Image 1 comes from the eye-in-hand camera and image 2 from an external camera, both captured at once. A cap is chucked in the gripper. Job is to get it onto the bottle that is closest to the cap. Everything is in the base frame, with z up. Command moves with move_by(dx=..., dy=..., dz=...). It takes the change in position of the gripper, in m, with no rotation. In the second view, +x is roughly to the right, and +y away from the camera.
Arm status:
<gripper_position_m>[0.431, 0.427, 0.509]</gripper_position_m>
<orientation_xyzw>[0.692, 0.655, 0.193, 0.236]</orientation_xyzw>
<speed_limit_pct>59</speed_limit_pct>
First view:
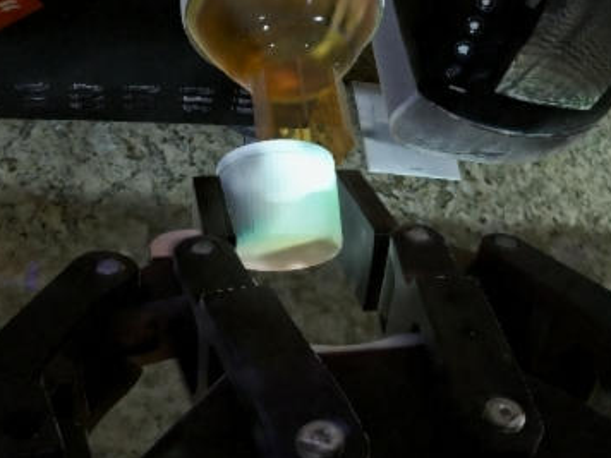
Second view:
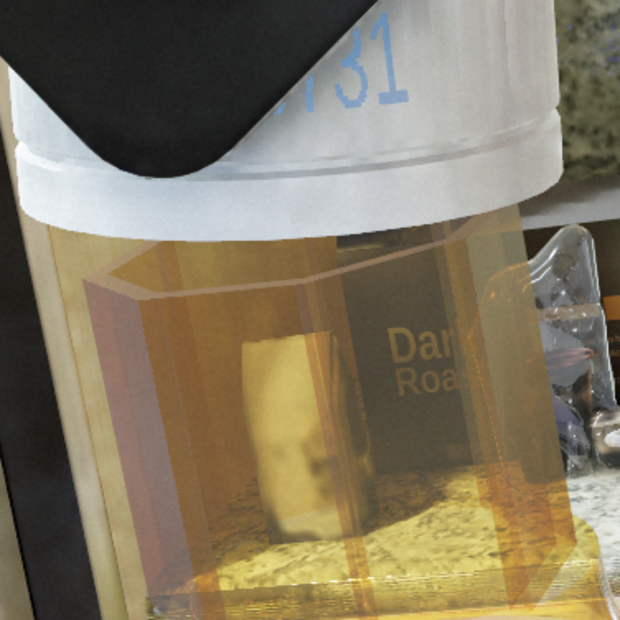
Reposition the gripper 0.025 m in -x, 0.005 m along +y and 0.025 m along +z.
move_by(dx=-0.025, dy=0.005, dz=0.025)

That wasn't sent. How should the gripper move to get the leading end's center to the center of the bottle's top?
move_by(dx=-0.001, dy=0.009, dz=-0.005)
